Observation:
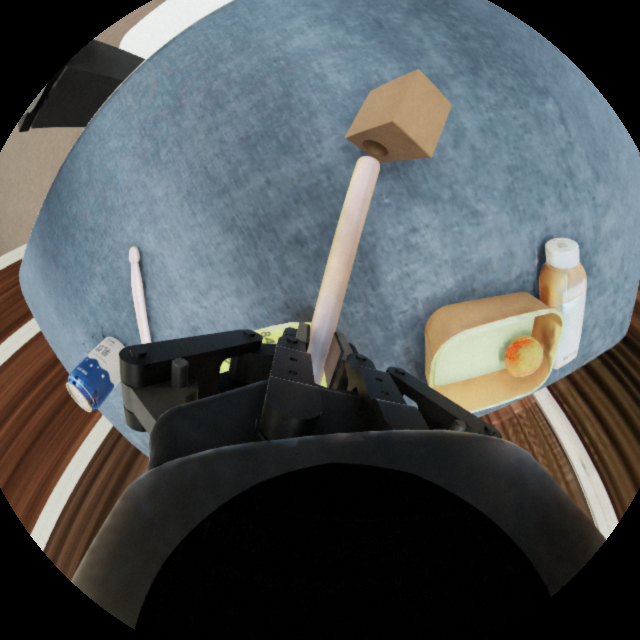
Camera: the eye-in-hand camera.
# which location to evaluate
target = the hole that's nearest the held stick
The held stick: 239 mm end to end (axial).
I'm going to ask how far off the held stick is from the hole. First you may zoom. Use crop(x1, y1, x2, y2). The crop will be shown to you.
crop(300, 140, 410, 250)
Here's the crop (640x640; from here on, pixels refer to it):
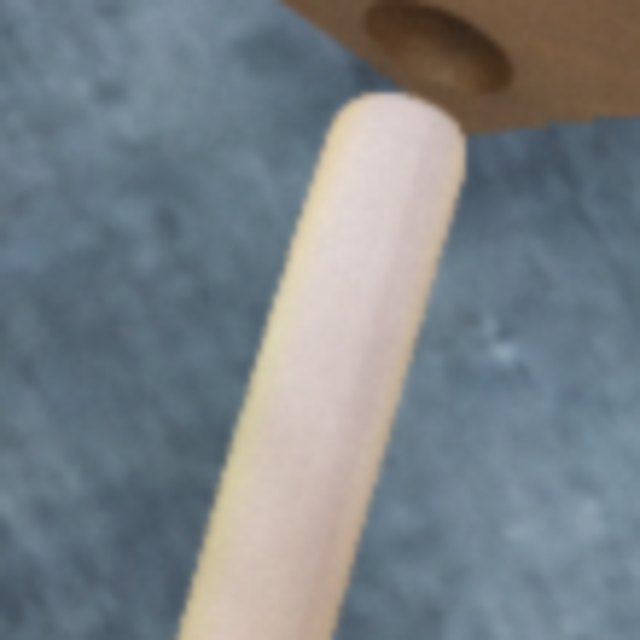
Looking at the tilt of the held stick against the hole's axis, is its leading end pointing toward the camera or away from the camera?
away
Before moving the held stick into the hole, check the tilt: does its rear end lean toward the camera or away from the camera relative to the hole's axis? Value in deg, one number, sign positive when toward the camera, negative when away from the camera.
6.1
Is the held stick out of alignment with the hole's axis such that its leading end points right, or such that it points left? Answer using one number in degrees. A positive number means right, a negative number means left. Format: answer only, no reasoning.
-8.2
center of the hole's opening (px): (438, 47)
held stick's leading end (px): (406, 116)
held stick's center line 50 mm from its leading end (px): (294, 521)
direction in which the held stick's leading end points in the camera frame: [0.27, -0.95, -0.14]
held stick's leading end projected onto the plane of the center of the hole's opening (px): (434, 59)
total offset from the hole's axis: 3.4 mm
